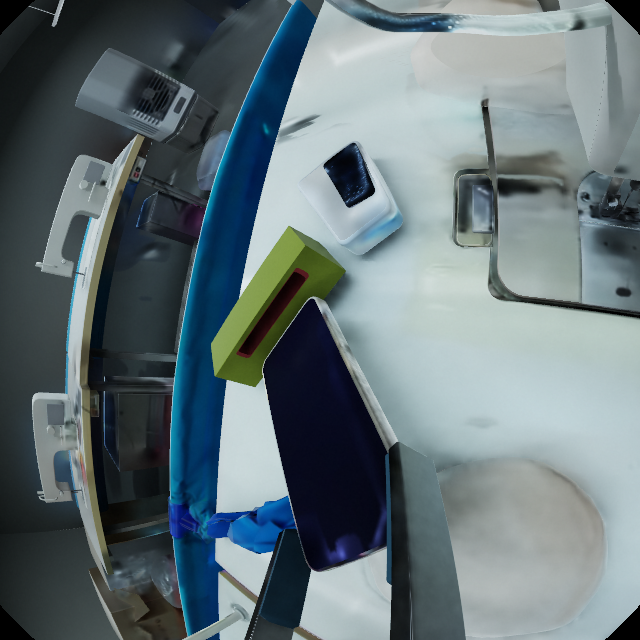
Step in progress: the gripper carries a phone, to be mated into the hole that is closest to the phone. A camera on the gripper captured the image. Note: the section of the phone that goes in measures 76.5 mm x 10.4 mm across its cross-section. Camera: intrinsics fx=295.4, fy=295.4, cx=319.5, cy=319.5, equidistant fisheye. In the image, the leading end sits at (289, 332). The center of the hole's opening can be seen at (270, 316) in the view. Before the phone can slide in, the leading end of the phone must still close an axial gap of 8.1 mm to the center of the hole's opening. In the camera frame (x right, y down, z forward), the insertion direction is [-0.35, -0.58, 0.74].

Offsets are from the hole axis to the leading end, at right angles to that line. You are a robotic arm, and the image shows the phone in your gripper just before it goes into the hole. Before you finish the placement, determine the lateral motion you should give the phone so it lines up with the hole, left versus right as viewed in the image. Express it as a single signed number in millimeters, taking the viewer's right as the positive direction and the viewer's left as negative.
-8.8 mm
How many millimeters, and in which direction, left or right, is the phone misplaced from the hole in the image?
8.8 mm, right
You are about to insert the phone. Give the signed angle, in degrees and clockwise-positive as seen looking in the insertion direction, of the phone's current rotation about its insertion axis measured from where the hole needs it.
-4°
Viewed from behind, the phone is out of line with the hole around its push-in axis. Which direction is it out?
Counterclockwise
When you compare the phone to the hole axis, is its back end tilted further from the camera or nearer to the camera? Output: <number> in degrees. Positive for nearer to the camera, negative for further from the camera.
1
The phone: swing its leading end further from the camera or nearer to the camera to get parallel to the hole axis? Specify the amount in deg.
nearer, 1 deg
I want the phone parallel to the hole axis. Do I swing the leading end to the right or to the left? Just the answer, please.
left
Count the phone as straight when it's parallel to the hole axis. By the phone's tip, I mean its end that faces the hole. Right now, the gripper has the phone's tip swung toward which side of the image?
Right
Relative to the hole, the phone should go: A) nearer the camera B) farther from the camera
A
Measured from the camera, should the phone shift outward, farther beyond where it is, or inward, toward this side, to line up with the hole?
Inward
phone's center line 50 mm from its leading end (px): (305, 382)
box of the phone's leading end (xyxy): [263, 295, 320, 364]
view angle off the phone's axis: 40 deg
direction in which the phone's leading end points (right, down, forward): [-0.27, -0.59, 0.76]
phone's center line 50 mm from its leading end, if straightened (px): (312, 381)
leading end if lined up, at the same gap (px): (272, 323)
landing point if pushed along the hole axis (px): (287, 326)
